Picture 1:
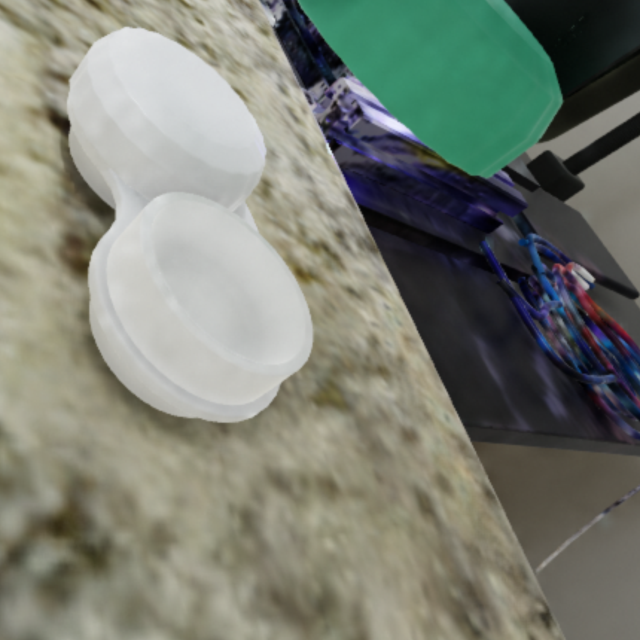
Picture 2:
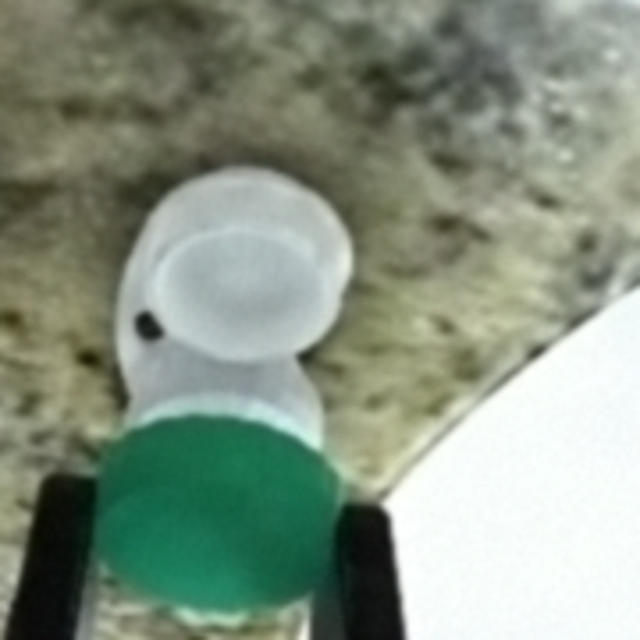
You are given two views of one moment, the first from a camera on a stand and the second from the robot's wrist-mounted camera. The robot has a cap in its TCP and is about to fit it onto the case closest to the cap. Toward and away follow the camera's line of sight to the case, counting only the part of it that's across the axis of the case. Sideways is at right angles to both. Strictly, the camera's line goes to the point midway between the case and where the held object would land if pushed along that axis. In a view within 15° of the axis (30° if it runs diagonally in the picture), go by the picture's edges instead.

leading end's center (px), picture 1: (388, 59)
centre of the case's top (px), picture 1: (232, 277)
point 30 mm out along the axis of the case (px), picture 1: (436, 95)
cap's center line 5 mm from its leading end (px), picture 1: (428, 21)
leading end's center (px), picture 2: (219, 496)
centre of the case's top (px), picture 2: (242, 296)
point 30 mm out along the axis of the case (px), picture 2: (222, 468)
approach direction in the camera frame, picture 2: [0.10, -0.80, 0.59]
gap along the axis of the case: 28.0 mm
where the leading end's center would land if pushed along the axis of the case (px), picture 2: (237, 338)
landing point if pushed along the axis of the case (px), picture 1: (217, 227)
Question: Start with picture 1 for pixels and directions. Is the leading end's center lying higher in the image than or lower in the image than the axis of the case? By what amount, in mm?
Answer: higher, 5.8 mm
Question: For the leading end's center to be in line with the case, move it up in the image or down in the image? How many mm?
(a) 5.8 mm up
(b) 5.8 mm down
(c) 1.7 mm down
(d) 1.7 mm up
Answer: b
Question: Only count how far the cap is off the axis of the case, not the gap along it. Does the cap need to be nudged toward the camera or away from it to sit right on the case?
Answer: Toward it
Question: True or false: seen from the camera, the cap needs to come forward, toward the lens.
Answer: True
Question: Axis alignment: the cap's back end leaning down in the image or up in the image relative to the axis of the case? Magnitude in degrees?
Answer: down, 1.1°
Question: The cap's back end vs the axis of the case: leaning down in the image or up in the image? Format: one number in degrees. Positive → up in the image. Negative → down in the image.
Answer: -1.1
